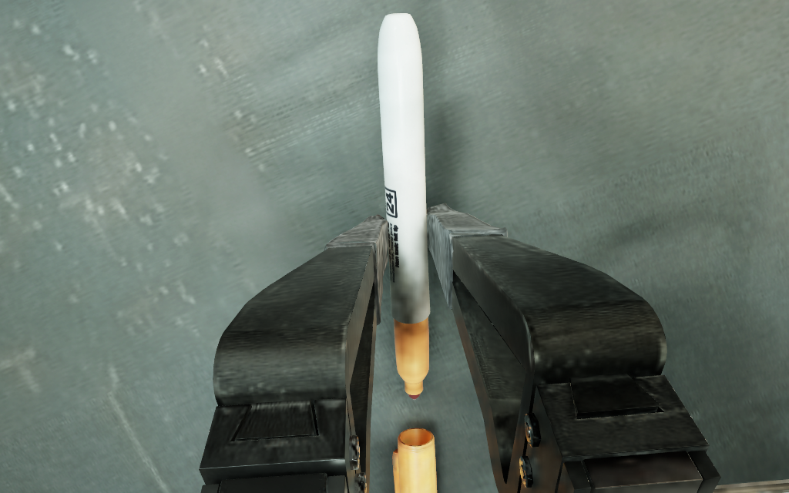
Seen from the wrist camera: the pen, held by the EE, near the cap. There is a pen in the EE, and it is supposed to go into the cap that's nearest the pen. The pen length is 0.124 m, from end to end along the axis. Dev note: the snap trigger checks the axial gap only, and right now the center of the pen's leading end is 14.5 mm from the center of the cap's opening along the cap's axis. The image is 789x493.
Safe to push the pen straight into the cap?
No. Swing the pen's rear end 18° away from the camera, pivoting on its leading end. Then slide it straight in.
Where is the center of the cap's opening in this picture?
[415, 436]
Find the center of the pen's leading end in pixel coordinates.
[414, 399]
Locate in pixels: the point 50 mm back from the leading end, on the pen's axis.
[409, 277]
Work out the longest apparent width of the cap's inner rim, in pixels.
31 px
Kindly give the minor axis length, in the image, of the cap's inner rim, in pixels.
17 px
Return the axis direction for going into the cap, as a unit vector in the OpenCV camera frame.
[0.05, 0.99, 0.15]
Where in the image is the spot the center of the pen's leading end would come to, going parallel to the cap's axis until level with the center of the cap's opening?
[416, 437]
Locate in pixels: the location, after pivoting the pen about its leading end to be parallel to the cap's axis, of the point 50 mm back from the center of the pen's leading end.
[407, 259]
